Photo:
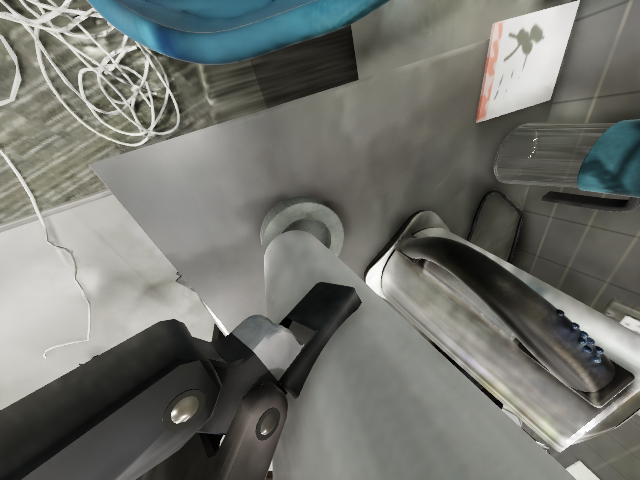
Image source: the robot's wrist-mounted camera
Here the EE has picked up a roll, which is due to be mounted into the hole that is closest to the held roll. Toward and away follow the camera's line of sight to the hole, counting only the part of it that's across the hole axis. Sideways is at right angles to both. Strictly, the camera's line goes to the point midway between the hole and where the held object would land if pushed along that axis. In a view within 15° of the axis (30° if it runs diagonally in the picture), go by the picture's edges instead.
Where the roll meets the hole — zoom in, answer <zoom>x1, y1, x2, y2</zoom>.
<zoom>150, 110, 520, 480</zoom>
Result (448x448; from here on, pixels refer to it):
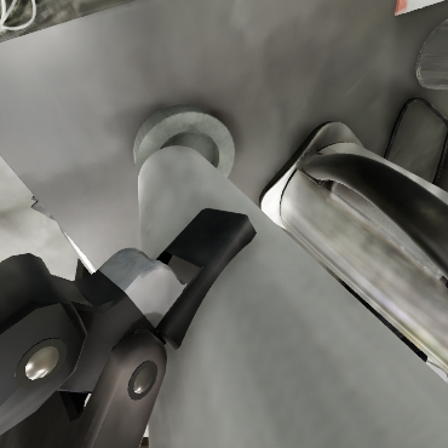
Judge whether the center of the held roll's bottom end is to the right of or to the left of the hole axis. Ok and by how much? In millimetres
Left, 19 mm
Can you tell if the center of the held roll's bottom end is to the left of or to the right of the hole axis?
Left
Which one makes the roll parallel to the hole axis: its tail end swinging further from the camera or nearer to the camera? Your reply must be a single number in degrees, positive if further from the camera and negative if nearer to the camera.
11
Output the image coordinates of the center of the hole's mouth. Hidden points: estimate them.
(188, 162)
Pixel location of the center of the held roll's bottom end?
(175, 180)
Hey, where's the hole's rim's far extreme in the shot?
(200, 186)
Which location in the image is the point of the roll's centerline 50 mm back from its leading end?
(187, 205)
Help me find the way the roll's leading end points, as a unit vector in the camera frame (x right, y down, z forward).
[-0.28, -0.25, 0.93]
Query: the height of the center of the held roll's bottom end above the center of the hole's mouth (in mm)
25 mm
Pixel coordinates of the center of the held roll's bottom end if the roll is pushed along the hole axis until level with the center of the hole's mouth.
(170, 168)
